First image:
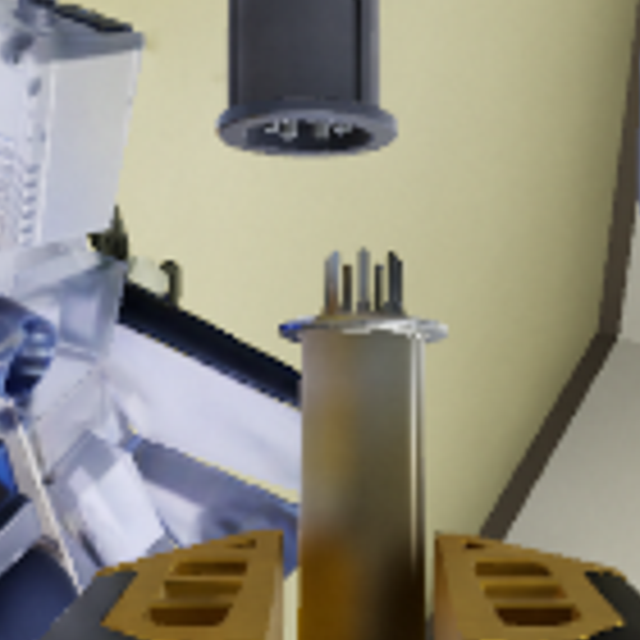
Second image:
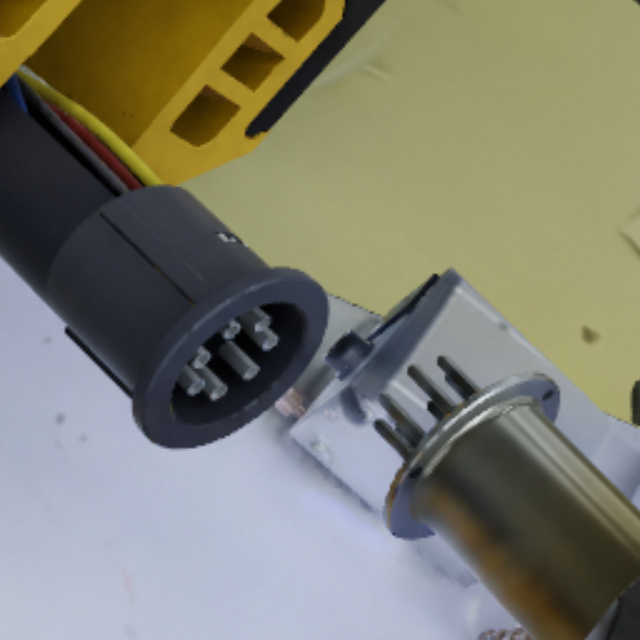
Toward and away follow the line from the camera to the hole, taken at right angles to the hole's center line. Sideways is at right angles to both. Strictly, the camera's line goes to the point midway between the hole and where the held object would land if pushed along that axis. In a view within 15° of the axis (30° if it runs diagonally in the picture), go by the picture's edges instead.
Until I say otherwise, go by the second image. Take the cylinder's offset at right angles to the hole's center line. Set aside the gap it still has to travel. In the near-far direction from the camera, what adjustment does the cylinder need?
Move it nearer the camera.
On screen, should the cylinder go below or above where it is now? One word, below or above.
below
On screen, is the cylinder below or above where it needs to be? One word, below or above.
above
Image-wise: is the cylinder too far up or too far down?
Too far up
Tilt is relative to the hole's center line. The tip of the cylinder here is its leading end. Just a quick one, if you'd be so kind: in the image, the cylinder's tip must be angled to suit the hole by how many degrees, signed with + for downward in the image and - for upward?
+3°
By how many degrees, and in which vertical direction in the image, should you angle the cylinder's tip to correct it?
3° down
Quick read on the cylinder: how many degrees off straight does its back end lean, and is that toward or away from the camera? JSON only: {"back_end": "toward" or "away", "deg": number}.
{"back_end": "toward", "deg": 3}
